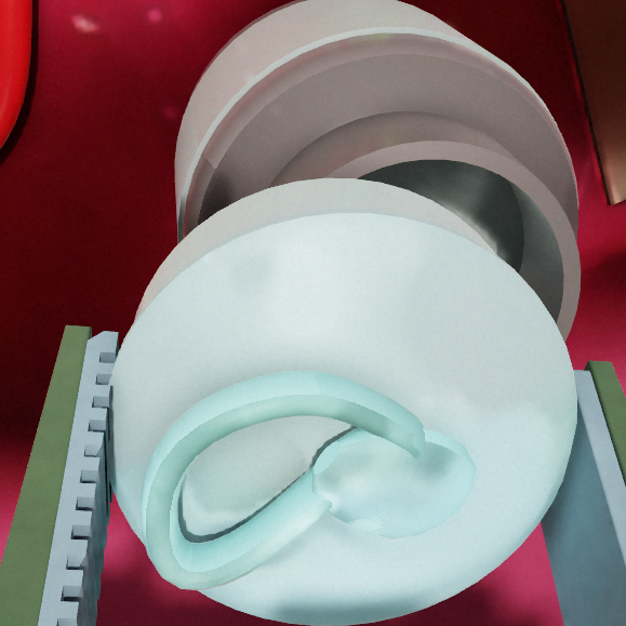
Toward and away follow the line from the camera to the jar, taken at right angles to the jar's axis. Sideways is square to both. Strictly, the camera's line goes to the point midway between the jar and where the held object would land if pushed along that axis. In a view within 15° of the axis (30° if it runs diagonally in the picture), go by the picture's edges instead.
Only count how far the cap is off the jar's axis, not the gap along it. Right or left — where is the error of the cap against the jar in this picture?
Left
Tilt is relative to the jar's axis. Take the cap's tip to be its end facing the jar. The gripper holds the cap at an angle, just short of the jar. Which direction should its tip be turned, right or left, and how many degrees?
Left, 3 degrees
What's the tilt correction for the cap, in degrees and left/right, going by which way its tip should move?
3° left
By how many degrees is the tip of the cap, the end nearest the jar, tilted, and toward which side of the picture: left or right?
3° to the right
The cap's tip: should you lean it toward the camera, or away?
toward
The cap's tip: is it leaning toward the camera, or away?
away
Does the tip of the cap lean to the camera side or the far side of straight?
It leans to the far side, by 3°.
